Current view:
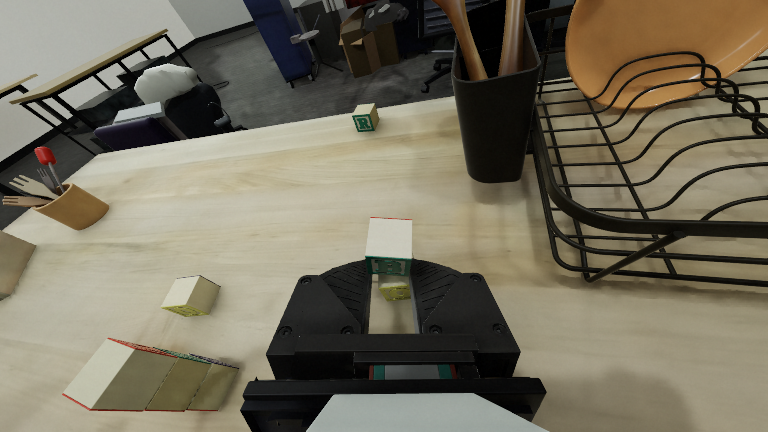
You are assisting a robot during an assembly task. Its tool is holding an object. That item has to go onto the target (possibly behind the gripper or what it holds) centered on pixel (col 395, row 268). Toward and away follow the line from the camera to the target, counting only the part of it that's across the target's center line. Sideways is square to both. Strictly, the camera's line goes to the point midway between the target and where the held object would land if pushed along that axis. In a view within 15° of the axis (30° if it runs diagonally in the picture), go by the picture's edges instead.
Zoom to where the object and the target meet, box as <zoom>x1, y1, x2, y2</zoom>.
<zoom>350, 200, 450, 300</zoom>
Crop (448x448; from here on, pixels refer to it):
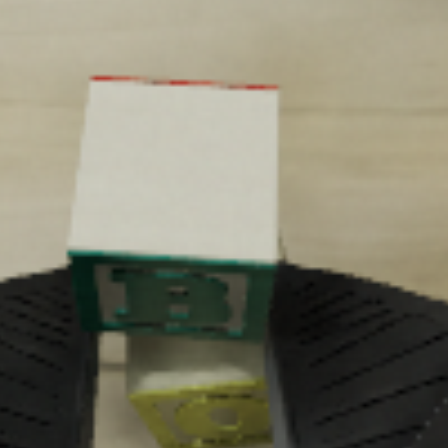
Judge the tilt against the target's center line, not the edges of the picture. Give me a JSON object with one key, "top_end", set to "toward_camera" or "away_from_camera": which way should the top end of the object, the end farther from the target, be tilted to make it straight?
{"top_end": "away_from_camera"}
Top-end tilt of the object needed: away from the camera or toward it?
The top end needs tilting 8.9° away from the camera.
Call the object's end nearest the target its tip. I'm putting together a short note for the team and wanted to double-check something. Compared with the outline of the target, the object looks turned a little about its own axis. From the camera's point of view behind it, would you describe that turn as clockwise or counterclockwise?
Clockwise
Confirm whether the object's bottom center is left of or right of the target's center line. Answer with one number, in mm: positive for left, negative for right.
0.1
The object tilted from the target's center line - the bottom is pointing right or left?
left
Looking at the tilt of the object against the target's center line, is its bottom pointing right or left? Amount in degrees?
left, 10.5°
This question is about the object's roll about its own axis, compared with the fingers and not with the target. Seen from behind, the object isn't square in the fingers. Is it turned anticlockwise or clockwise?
clockwise
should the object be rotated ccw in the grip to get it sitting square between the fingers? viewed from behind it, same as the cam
yes
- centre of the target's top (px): (204,308)
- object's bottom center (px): (177,251)
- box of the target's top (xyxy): [125, 224, 293, 397]
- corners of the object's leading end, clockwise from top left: (101,168), (267,178), (262,344), (81,331)
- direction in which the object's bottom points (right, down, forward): [0.02, 0.56, 0.83]
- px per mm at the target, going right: 5.5
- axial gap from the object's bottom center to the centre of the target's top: 20.3 mm
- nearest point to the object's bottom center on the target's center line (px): (179,253)
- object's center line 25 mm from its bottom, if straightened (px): (140,170)
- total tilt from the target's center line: 13.7°
